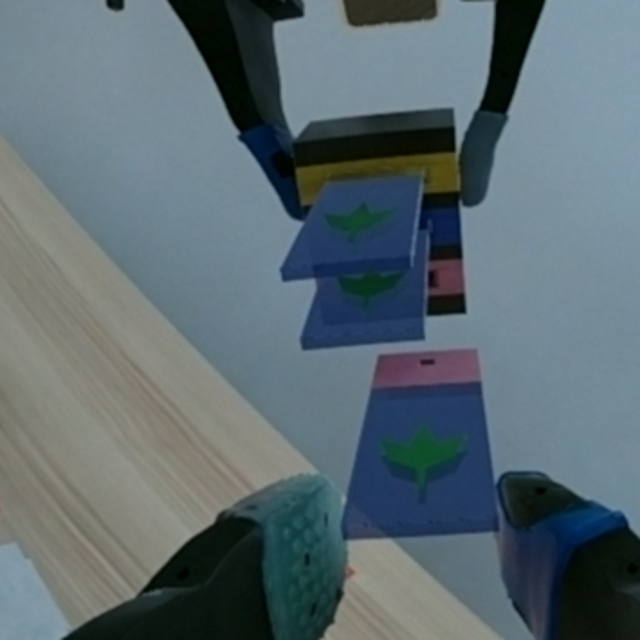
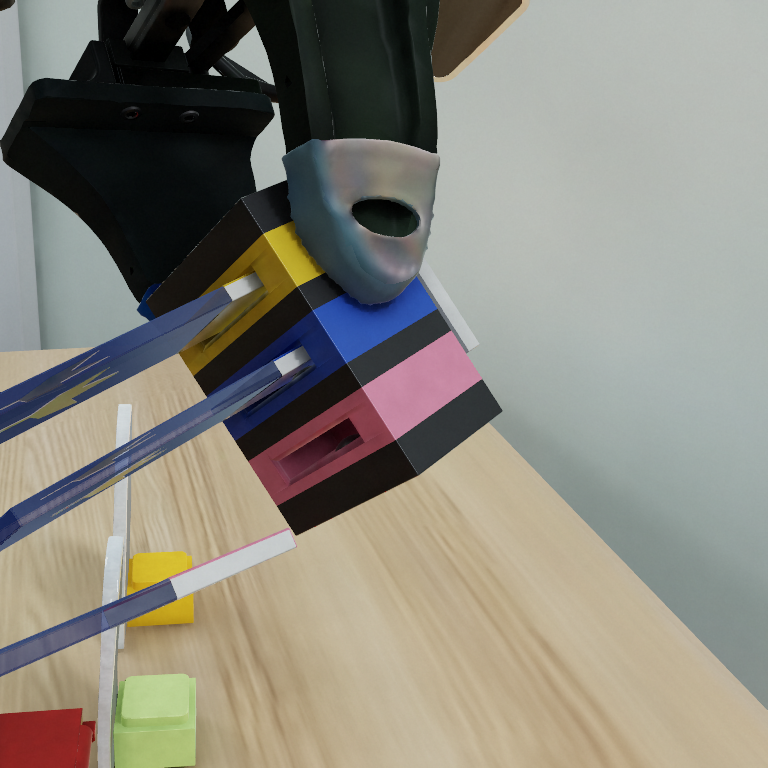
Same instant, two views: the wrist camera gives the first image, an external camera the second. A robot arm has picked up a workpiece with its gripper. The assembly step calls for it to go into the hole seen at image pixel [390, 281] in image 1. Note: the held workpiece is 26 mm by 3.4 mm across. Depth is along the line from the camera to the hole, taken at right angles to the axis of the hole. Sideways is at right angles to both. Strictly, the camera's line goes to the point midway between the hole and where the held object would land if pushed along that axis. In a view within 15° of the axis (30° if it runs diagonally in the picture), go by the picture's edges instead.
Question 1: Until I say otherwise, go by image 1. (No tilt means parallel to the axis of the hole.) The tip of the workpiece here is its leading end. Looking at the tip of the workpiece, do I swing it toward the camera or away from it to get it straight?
Toward

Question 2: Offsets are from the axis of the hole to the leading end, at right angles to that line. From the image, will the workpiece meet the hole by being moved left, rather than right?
Yes

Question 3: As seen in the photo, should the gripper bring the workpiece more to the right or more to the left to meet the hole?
It should bring it more to the left.

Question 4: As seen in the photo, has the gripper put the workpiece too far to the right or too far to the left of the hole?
It has put it too far to the right.

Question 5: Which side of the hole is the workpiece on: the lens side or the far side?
the far side

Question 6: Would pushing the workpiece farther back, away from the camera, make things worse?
Yes
